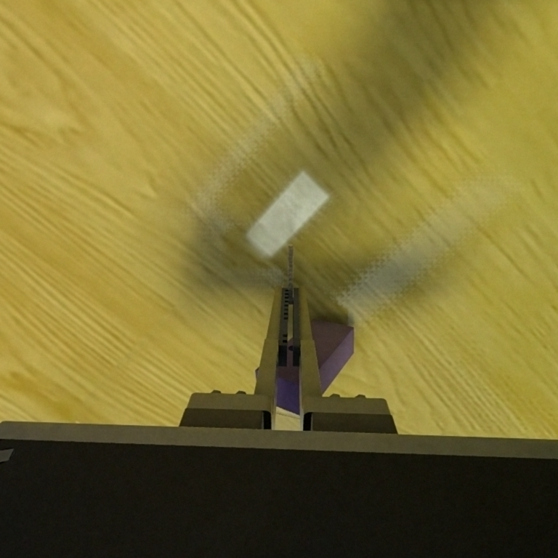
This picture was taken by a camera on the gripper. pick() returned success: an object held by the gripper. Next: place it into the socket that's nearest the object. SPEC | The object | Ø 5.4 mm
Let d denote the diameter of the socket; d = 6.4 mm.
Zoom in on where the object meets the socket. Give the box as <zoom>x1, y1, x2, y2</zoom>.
<zoom>220, 240, 370, 390</zoom>
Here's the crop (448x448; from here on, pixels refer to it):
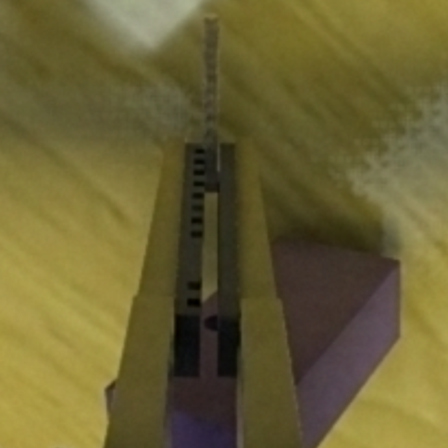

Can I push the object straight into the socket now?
Not yet. Tilt the object's back end 4 deg left and 7 deg to the far side, pivoting on its leading end. Move the object 3.5 mm to the near side. Then guide it straight in.
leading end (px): [209, 188]
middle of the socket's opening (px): [218, 322]
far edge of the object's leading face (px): [209, 182]
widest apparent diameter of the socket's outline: 32 px
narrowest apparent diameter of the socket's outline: 17 px
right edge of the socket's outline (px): [234, 321]
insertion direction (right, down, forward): [0.07, 0.94, 0.32]
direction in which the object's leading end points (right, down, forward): [0.01, 0.90, 0.43]

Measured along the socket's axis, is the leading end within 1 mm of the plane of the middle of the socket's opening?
no
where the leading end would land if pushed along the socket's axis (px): [217, 313]
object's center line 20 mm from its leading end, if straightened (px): [203, 92]
